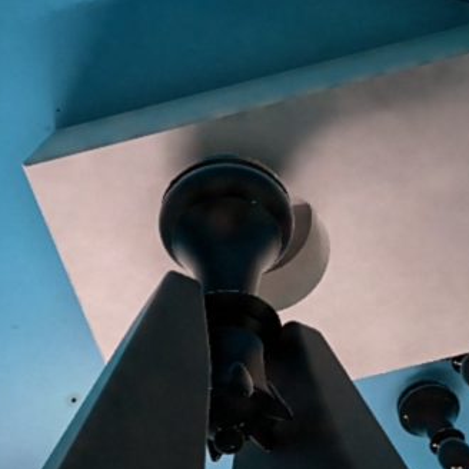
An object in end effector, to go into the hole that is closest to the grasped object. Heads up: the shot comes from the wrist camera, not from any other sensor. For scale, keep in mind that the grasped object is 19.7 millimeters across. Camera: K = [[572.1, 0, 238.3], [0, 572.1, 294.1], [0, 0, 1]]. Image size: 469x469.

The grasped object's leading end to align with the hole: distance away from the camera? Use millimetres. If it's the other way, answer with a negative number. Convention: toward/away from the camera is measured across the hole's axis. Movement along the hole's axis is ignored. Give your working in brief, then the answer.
Leading end at x=226, y=207, hole at x=263, y=254
Gap along the axis ≈ 8.0 mm
Pushed straight in, it lands at x=223, y=191
Its miss has a component of 71.2 px closer to the camera
Scale that way ≈ 5.55 px/mm
Offset = 71.2 / 5.55 = 12.8 mm
Answer: +12.8

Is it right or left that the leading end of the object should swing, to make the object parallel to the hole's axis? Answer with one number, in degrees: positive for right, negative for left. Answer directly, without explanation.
-7

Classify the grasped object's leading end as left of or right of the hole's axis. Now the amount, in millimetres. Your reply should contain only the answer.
3.9 mm left

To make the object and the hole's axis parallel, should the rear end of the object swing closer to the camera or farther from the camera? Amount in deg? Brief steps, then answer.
Leading end at x=226, y=207
30 mm back along its center line: x=228, y=362
If it were straight, that would be at x=243, y=300
The difference has a component of 63.6 px farther from the camera
At about 7.78 px/mm, that's 63.6 / 7.78 = 8.2 mm
Its rear end leans asin(8.2 / 30) = 16° that way, so its leading end points closer to the camera
Answer: 16° closer
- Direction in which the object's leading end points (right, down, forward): [-0.02, -0.70, 0.71]
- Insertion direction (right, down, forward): [-0.08, -0.46, 0.88]
